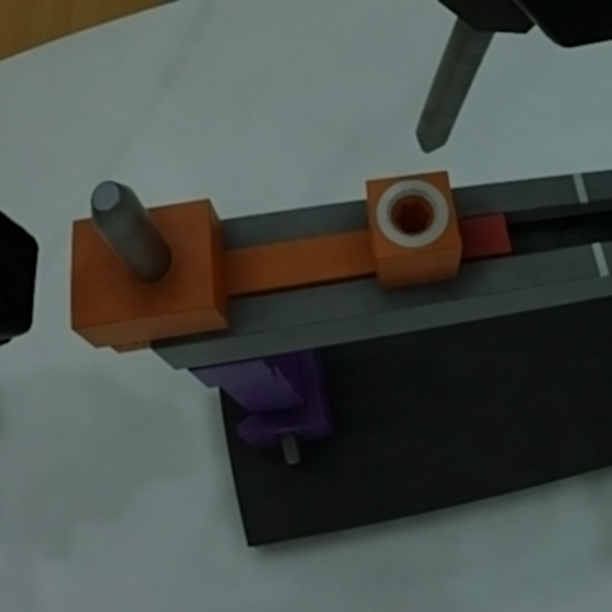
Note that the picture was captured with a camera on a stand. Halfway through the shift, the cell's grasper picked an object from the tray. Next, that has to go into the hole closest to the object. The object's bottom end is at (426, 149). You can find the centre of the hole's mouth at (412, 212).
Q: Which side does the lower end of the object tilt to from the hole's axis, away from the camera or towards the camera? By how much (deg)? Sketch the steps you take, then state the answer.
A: Lower end at (426, 149)
30 mm back along its center line: (470, 39)
If it were straight, that would be at (438, 39)
The difference has a component of 4.2 px away from the camera
At about 5.41 px/mm, that's 4.2 / 5.41 = 0.8 mm
Its rear end leans asin(0.8 / 30) = 2° that way, so its lower end points towards the camera
Answer: towards, 2 degrees

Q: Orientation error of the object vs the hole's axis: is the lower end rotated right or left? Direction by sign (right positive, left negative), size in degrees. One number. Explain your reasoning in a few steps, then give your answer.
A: Lower end at (426, 149)
30 mm back along its center line: (470, 39)
If it were straight, that would be at (438, 39)
The difference has a component of 31.2 px right
At about 6.9 px/mm, that's 31.2 / 6.9 = 4.5 mm
Its rear end leans asin(4.5 / 30) = 9° that way, so its lower end points left
Answer: -9

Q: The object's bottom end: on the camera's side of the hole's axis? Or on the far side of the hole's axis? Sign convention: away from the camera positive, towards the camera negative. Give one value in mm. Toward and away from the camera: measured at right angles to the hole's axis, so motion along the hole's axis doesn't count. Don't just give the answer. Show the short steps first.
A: Lower end at (426, 149), hole at (412, 212)
Gap along the axis ≈ 24.6 mm
Pushed straight in, it lands at (421, 211)
Its miss has a component of 1.4 px away from the camera
Scale that way ≈ 4.41 px/mm
Offset = 1.4 / 4.41 = 0.3 mm
Answer: 0.3

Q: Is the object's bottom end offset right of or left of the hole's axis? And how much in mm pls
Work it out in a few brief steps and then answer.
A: Lower end at (426, 149), hole at (412, 212)
Gap along the axis ≈ 24.6 mm
Pushed straight in, it lands at (421, 211)
Its miss has a component of 8.9 px right
Scale that way ≈ 4.75 px/mm
Offset = 8.9 / 4.75 = 1.9 mm
Answer: right, 1.9 mm

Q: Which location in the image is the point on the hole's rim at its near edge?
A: (411, 235)

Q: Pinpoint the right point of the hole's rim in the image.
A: (436, 213)
